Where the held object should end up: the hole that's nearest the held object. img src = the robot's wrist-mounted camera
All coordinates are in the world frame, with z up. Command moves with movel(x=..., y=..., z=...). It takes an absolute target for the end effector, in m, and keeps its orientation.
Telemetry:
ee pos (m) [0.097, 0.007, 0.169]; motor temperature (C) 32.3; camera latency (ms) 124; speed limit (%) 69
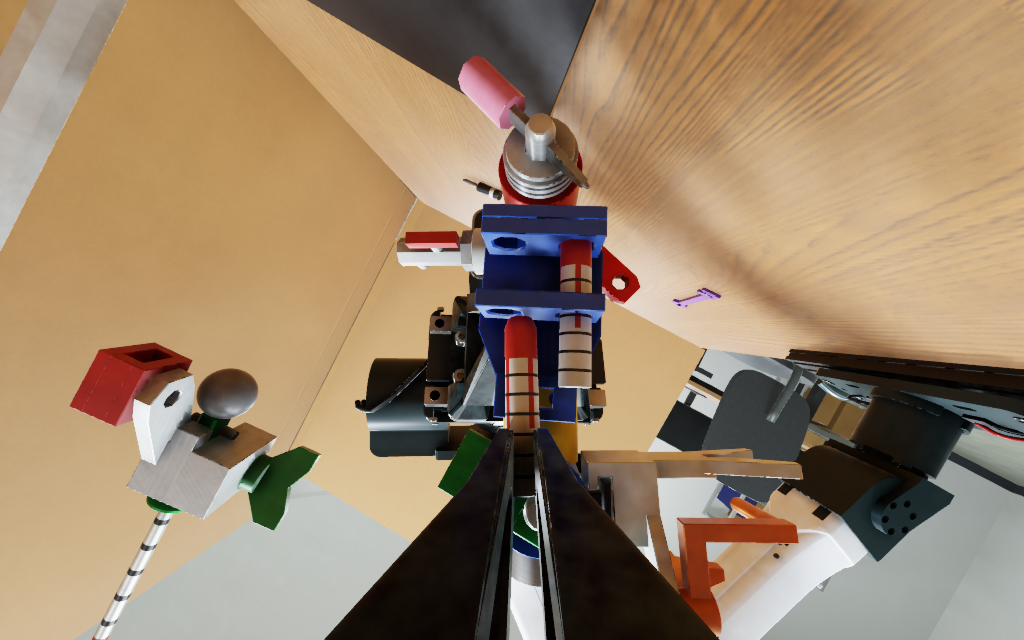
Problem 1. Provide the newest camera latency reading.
124 ms
